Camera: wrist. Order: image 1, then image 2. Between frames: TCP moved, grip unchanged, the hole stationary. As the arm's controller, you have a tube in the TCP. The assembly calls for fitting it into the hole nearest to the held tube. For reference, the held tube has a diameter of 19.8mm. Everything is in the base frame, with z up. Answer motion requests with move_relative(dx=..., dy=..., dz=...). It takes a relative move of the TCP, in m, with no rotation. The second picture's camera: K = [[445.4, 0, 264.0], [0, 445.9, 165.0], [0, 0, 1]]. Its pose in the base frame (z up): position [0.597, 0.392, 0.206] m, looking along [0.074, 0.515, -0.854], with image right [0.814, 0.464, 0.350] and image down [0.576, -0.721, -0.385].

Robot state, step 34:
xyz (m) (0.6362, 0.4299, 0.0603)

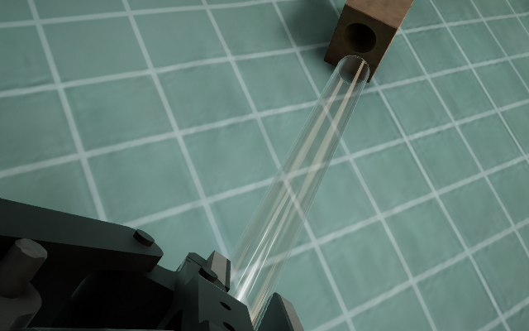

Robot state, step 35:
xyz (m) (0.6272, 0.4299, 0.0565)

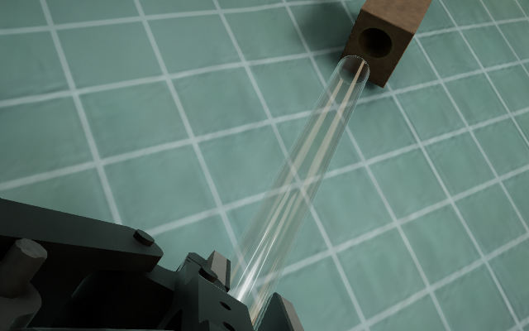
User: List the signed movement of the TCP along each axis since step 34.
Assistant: (-0.0090, 0.0000, -0.0038)

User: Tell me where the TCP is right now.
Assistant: (0.6272, 0.4299, 0.0565)

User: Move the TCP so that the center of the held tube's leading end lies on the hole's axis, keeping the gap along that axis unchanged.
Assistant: move_relative(dx=0.0008, dy=0.0000, dz=0.0136)
